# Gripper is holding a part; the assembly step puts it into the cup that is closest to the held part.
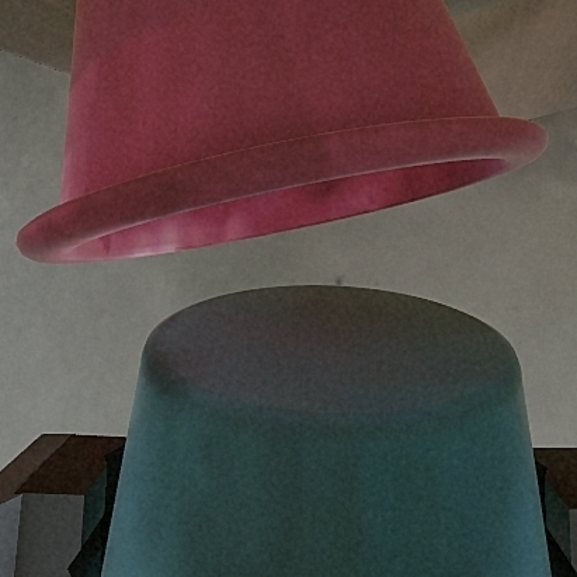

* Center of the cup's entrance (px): (298,216)
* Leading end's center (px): (328,326)
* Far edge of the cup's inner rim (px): (302,226)
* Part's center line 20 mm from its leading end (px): (326,457)
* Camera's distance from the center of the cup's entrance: 6.9 cm
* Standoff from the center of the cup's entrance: 17.5 mm
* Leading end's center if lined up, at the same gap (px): (323,339)
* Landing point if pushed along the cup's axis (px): (307,219)
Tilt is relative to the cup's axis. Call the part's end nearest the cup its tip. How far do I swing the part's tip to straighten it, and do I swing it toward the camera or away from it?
10°, away from the camera
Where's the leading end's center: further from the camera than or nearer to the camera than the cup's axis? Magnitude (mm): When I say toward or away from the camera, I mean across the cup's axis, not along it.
Hard to tell from this view: somewhere between 8.0 mm further and 19.0 mm further. A closer look or another angle would help.
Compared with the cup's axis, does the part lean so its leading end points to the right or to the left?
Right
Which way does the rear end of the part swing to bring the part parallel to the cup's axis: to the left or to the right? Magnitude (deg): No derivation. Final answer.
13° right
